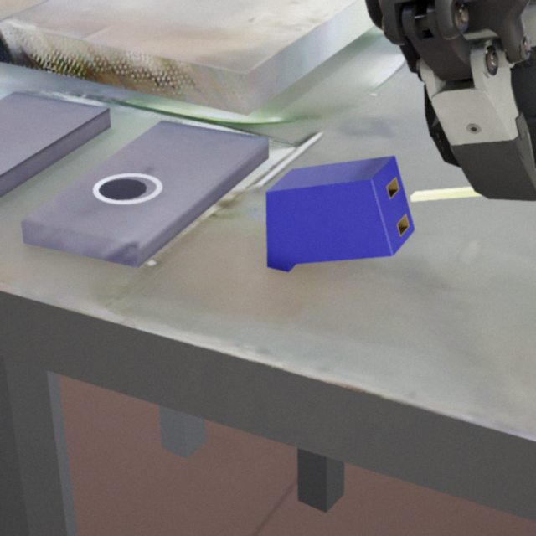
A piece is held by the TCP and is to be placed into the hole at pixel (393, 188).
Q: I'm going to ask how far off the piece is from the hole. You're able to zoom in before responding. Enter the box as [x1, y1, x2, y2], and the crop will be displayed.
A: [360, 150, 490, 280]
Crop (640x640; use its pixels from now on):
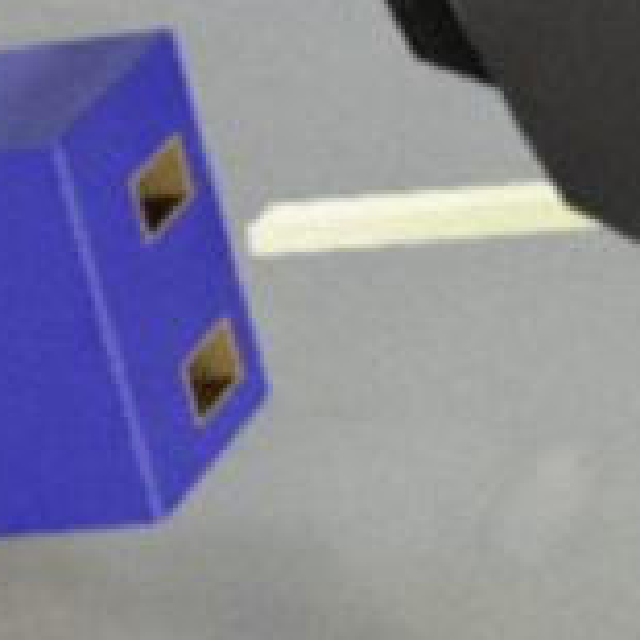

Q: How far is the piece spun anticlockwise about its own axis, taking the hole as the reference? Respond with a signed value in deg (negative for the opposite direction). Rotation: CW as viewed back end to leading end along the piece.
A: -5

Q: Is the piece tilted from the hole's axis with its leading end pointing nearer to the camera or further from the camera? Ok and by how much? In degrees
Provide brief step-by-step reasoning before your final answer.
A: Leading end at (263, 229)
10 mm back along its center line: (398, 218)
If it were straight, that would be at (397, 215)
The difference has a component of 0.7 px further from the camera
At about 5.82 px/mm, that's 0.7 / 5.82 = 0.1 mm
Its back end leans asin(0.1 / 10) = 1° that way, so its leading end points nearer to the camera
Final answer: Nearer, 1°

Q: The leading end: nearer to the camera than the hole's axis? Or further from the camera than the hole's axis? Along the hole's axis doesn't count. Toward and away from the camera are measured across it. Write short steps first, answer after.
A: Leading end at (263, 229), hole at (162, 187)
Gap along the axis ≈ 2.5 mm
Pushed straight in, it lands at (231, 233)
Its miss has a component of 63.9 px further from the camera
Scale that way ≈ 6.2 px/mm
Offset = 63.9 / 6.2 = 10.3 mm
Final answer: Further

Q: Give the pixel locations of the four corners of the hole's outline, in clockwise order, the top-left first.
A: (174, 138), (189, 193), (149, 237), (134, 182)

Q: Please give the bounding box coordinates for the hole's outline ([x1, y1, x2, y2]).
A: [134, 138, 189, 237]

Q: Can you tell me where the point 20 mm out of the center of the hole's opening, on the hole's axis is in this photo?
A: (434, 156)

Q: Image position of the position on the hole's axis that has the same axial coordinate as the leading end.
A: (195, 184)
